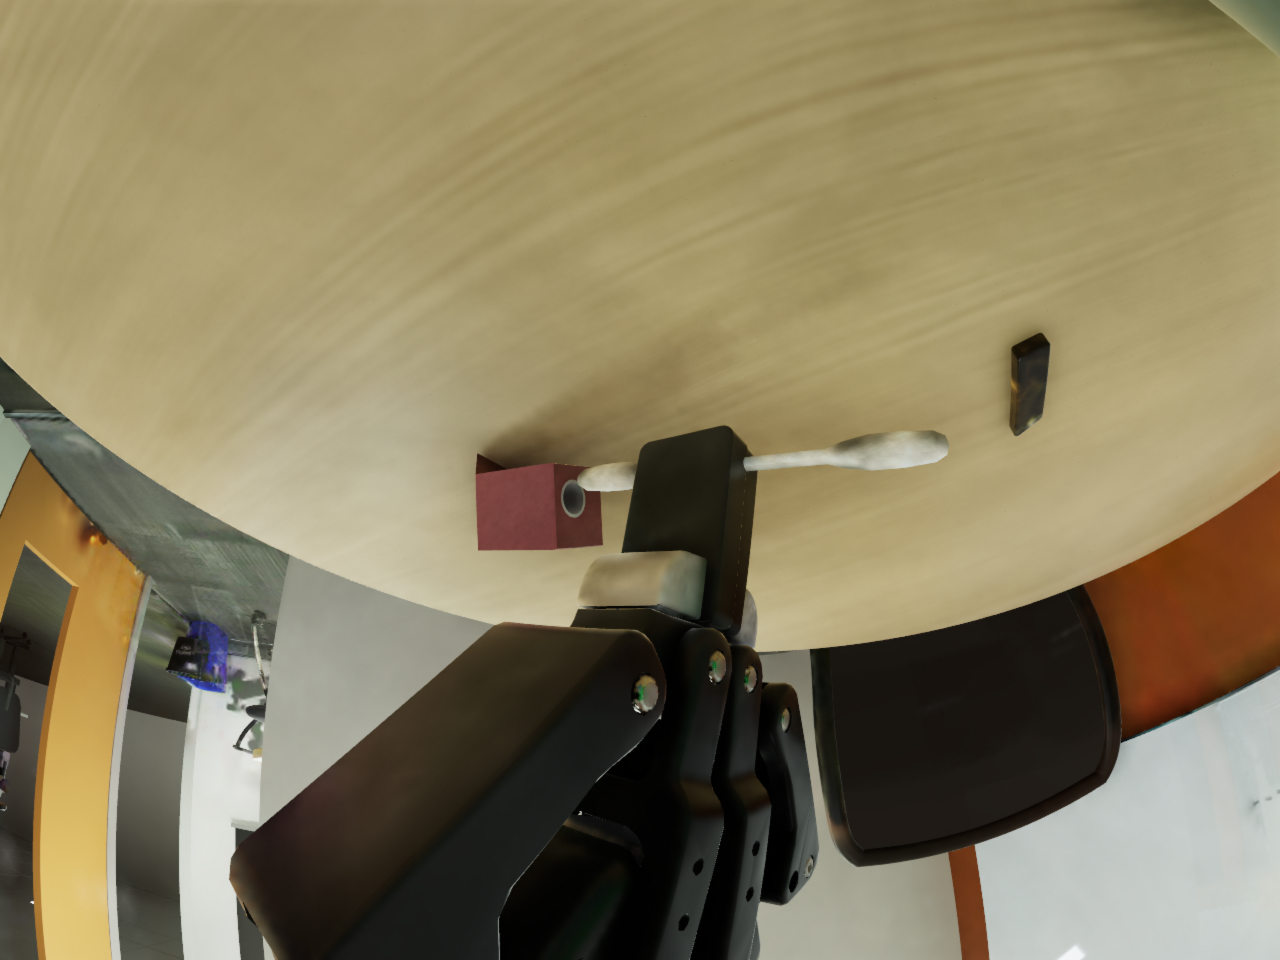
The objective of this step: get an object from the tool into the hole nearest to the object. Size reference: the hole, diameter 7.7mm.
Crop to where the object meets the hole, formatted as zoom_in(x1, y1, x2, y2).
zoom_in(530, 390, 680, 540)
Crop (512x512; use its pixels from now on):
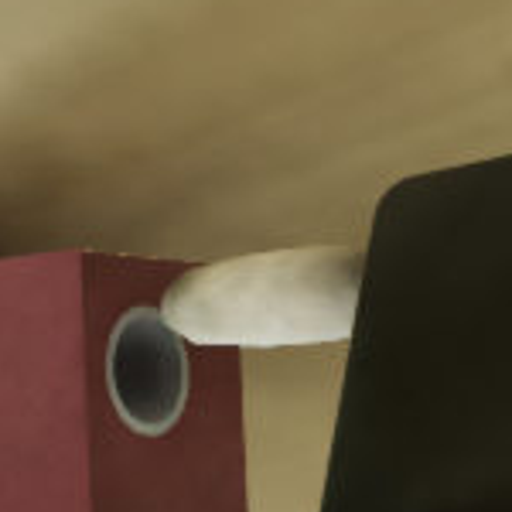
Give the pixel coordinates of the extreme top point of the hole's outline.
[143, 316]
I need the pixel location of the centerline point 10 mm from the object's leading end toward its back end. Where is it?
[281, 297]
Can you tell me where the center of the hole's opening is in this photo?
[148, 370]
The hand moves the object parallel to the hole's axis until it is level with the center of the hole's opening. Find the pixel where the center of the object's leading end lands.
[120, 314]
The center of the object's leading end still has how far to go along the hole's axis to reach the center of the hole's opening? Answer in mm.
5 mm
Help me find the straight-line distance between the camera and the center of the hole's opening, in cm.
13.6 cm
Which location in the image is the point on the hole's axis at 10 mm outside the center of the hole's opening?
[260, 360]
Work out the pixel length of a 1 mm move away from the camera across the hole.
8.8
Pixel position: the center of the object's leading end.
[172, 308]
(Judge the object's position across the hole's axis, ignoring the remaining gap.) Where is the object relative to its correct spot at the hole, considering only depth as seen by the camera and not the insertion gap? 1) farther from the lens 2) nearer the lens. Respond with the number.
2
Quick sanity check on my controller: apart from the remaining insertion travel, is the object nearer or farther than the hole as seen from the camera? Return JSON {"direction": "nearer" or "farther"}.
{"direction": "nearer"}
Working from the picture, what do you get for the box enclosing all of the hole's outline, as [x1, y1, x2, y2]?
[113, 316, 182, 424]
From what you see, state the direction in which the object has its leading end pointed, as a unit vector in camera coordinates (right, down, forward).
[-0.78, 0.07, 0.62]
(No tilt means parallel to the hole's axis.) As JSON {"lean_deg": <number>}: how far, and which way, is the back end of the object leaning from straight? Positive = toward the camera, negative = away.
{"lean_deg": 6}
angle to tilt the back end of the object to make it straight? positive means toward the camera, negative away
-6°
